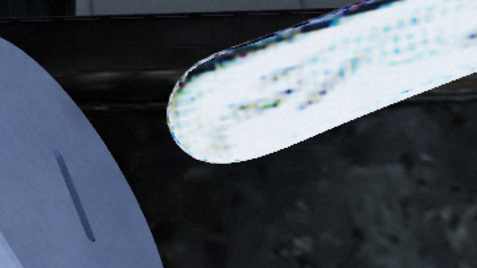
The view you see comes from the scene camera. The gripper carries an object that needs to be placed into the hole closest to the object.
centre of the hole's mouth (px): (73, 194)
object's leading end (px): (168, 129)
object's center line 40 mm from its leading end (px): (408, 42)
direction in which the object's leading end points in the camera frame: [-0.90, 0.29, 0.34]
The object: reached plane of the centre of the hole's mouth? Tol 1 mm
no
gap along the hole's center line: 21 mm
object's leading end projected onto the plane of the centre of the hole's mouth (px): (70, 187)
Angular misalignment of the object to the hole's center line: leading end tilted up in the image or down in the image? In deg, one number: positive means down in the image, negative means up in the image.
-11
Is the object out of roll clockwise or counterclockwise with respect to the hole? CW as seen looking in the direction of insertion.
counterclockwise
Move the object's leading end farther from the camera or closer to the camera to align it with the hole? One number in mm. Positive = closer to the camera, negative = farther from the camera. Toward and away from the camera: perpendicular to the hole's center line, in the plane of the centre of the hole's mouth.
0
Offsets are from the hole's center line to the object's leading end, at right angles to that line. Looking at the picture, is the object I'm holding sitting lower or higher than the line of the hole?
higher
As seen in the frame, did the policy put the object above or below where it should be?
Above
